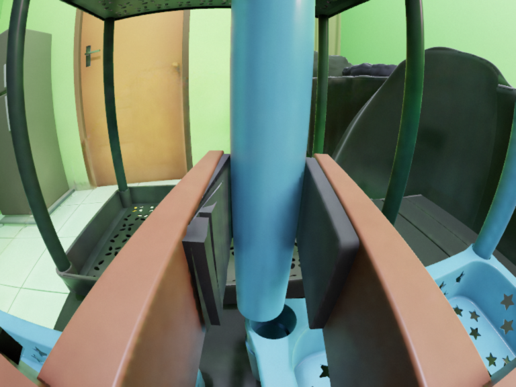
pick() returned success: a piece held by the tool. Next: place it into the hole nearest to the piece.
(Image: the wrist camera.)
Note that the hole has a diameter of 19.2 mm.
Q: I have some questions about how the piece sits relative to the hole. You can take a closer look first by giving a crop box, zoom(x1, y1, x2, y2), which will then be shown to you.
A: zoom(130, 107, 410, 387)
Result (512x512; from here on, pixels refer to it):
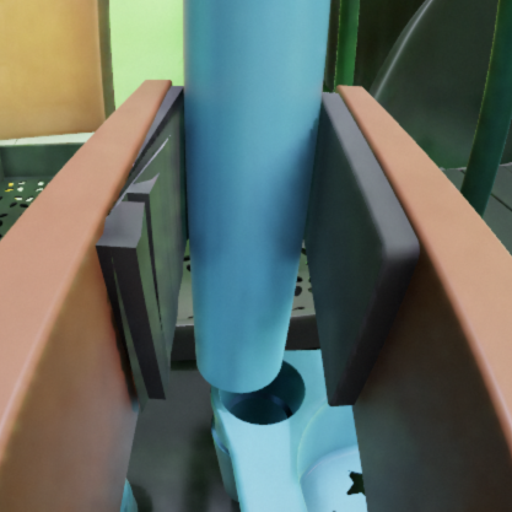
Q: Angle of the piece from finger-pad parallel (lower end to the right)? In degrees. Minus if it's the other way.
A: 0
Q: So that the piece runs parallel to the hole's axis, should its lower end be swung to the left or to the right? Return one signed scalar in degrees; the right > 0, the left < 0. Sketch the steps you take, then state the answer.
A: Lower end at (238, 362)
50 mm back along its center line: (250, 133)
If it were straight, that would be at (249, 141)
The difference has a component of 0.3 px to the left
At about 7.03 px/mm, that's 0.3 / 7.03 = 0.0 mm
Its top leans asin(0.0 / 50) = 0° that way
Answer: 0
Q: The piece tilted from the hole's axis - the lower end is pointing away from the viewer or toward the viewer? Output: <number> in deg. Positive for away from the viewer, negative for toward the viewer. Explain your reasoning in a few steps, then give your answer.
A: If it were straight, the piece would be seen about 36° from end-on
It's seen about 40° from end-on
Its top leans 40 - 36 = 4° away from the viewer, so its lower end points toward the viewer
Answer: -4
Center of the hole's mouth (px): (262, 387)
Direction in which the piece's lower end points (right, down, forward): [-0.03, 0.93, 0.38]
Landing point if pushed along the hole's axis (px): (237, 386)
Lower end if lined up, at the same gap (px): (265, 363)
